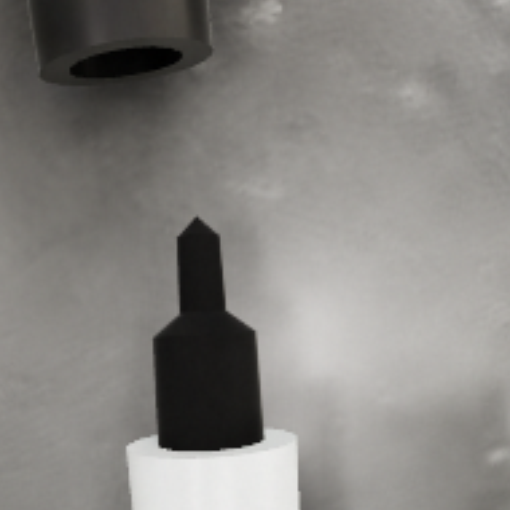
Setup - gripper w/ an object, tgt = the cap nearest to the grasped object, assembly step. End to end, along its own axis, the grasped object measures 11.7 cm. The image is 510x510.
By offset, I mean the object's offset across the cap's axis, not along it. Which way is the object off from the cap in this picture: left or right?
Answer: right
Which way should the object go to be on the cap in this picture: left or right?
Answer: left
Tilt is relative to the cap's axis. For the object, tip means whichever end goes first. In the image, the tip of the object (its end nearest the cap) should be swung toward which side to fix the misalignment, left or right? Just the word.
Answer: left
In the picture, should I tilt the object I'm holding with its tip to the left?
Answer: Yes
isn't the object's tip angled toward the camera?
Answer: no
